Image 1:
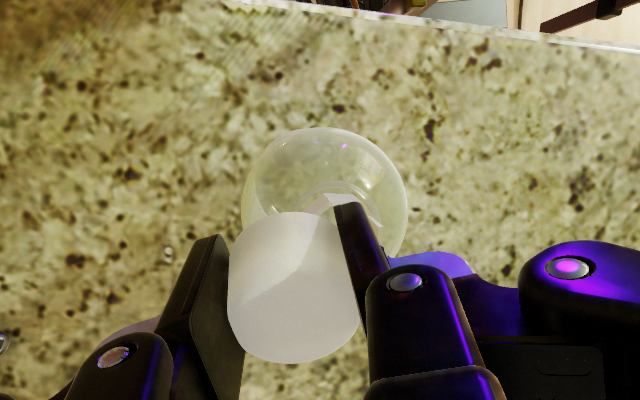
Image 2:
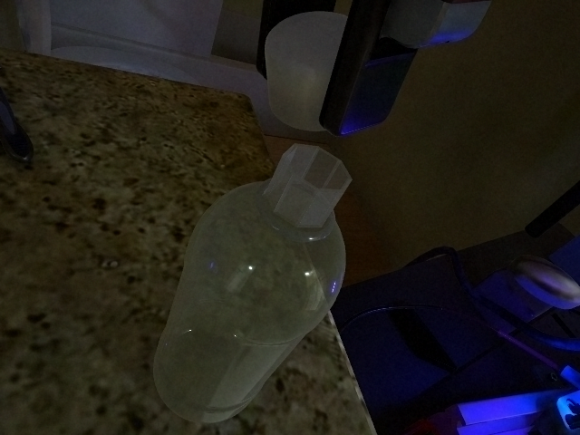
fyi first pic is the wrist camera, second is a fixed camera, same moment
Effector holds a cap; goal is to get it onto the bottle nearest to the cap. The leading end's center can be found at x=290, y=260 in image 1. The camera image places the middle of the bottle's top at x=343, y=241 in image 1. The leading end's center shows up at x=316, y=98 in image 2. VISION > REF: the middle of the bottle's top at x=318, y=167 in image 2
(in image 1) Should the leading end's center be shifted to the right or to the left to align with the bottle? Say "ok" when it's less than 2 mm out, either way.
Right
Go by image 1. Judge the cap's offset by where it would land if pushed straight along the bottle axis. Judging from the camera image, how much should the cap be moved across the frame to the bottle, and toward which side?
14.3 mm toward the right
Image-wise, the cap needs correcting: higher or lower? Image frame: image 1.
Higher
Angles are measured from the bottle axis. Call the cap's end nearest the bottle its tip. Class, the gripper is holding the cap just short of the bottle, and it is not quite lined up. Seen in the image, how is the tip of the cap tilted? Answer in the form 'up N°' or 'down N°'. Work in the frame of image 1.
up 26°
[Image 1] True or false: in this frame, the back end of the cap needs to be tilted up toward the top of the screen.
True
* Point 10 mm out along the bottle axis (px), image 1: x=349, y=250
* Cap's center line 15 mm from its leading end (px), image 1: x=294, y=309
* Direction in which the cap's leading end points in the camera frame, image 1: [-0.10, -0.56, 0.82]
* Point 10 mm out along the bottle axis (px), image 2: x=333, y=140
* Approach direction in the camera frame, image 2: [-0.37, 0.66, 0.66]
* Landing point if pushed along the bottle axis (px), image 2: x=298, y=136
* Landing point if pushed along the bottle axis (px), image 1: x=288, y=245
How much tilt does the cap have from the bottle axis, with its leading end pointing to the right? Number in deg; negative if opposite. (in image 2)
19
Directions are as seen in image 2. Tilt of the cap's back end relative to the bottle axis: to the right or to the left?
Left
